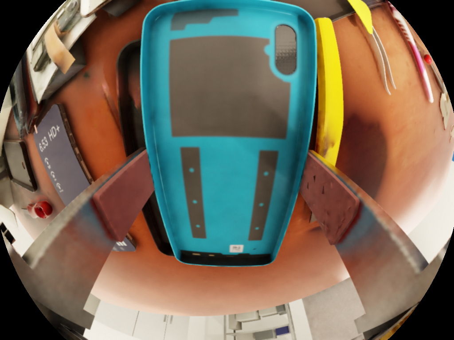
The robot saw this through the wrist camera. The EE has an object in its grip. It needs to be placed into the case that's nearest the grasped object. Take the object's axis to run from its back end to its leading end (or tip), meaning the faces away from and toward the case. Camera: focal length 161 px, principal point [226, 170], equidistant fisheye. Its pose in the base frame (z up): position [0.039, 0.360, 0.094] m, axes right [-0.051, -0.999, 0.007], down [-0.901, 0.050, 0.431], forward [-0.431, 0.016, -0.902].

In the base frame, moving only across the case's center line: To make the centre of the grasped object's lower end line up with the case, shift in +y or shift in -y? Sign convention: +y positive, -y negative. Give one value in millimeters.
23.1

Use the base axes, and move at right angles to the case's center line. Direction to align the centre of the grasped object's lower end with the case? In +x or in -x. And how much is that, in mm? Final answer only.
-x, 10.3 mm

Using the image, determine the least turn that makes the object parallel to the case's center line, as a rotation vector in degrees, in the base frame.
[1, 0, 0]

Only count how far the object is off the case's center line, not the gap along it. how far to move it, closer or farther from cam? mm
farther, 17.0 mm

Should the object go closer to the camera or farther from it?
Farther

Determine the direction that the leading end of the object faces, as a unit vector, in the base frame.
[0.00, -0.02, -1.00]

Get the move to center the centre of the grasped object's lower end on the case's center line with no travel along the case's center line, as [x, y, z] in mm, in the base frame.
[-10.3, 23.1, 0.0]

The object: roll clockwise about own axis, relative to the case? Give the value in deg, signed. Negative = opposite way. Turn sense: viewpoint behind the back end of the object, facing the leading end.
1

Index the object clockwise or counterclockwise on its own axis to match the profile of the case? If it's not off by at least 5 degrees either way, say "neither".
neither

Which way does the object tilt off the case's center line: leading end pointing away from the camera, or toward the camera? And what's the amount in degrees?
0 degrees

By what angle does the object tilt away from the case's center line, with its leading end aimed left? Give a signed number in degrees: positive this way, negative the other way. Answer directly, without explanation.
-1
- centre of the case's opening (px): [188, 178]
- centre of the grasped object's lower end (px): [226, 165]
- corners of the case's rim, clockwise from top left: [118, 47], [260, 30], [245, 258], [161, 254]
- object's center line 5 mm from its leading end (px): [226, 170]
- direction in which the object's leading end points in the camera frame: [0.01, -0.43, 0.90]
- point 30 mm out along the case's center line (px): [176, 210]
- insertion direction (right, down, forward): [-0.01, -0.43, 0.90]
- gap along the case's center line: 7.7 mm
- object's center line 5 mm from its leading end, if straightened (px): [226, 170]
